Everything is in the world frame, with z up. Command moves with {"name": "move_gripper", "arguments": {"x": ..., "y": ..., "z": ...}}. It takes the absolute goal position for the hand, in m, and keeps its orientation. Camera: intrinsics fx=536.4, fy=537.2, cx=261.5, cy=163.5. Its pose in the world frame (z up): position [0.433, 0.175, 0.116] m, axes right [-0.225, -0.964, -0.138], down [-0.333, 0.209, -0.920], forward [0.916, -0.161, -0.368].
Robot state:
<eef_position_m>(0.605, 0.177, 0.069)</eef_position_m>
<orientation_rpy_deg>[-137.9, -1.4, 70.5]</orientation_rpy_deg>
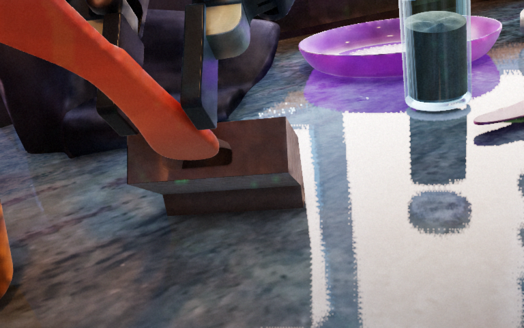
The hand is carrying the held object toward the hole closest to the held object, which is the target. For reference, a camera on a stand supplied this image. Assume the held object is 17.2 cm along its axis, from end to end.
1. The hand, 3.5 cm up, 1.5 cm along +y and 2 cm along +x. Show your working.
Now at (0.605, 0.177, 0.069)
Move by (0.020, 0.015, 0.035)
x: 0.605 + 0.020 = 0.625
y: 0.177 + 0.015 = 0.192
z: 0.069 + 0.035 = 0.104
Final answer: {"name": "move_gripper", "arguments": {"x": 0.625, "y": 0.192, "z": 0.104}}
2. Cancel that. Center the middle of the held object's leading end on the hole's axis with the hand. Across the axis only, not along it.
{"name": "move_gripper", "arguments": {"x": 0.605, "y": 0.178, "z": 0.069}}
